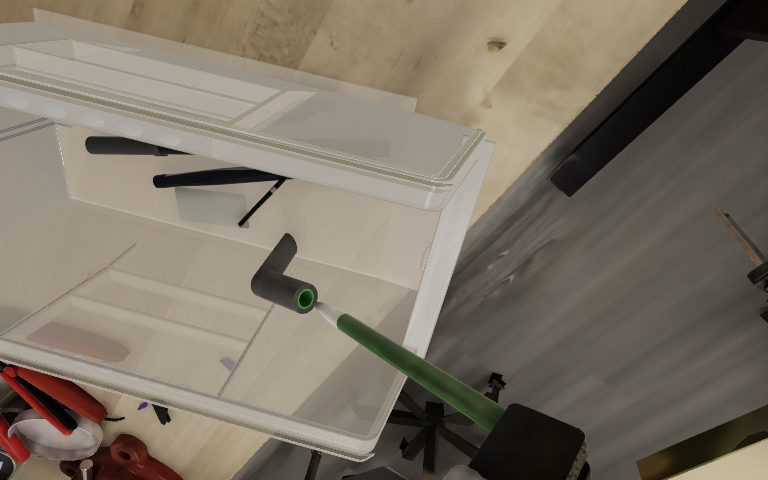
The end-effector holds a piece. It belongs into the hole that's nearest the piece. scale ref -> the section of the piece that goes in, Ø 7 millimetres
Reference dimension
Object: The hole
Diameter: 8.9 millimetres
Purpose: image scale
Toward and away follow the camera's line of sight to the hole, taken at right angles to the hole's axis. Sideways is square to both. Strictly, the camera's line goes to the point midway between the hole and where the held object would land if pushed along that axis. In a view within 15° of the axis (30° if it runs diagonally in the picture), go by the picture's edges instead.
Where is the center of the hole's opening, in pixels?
[305, 298]
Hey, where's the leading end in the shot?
[314, 302]
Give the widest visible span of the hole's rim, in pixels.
17 px
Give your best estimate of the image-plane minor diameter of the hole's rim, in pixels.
13 px
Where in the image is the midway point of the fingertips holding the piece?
[552, 442]
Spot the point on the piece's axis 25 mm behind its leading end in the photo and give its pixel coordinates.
[337, 317]
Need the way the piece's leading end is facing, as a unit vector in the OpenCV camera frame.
[-0.57, -0.18, 0.80]
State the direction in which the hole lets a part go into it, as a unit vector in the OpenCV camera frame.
[-0.74, -0.15, 0.65]
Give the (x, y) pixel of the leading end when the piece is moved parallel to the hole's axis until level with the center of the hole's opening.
[311, 301]
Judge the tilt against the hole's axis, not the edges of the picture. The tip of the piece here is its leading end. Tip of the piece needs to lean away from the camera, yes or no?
No
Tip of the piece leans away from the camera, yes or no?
Yes
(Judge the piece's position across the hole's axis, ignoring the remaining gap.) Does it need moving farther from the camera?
No.
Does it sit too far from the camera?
Yes.
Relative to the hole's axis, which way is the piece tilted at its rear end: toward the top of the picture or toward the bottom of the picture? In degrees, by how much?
Down, 6°
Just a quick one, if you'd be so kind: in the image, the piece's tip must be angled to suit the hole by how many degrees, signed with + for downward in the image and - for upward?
+6°
